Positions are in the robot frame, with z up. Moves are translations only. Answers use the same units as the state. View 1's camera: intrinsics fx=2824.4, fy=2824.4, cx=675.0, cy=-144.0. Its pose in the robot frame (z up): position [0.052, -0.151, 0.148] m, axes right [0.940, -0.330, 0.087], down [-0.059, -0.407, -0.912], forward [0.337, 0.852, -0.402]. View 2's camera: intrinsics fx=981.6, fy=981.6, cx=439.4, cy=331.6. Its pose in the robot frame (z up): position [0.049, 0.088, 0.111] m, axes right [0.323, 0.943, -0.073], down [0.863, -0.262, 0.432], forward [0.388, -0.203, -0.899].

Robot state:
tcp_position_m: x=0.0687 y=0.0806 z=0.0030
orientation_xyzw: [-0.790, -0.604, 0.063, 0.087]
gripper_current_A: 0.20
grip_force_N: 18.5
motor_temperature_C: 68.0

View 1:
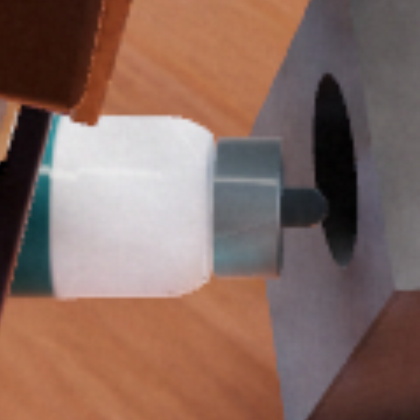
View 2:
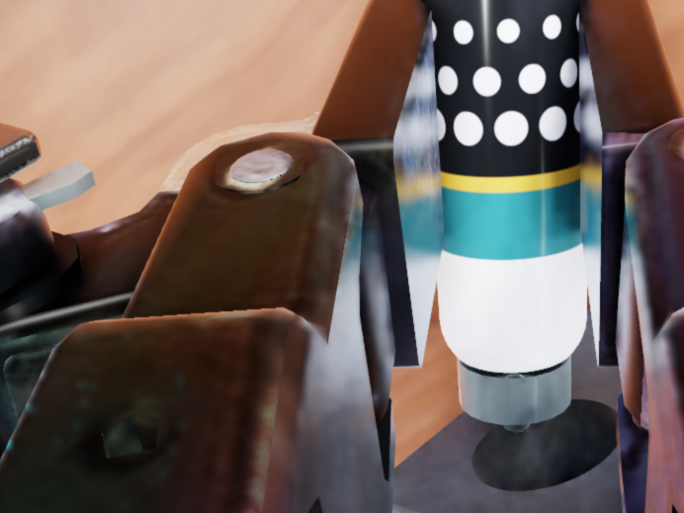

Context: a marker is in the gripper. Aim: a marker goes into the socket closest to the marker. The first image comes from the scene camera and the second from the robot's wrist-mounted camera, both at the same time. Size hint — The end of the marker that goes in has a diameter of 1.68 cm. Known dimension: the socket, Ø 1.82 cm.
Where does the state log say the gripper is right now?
x=0.0687 y=0.0806 z=0.0030
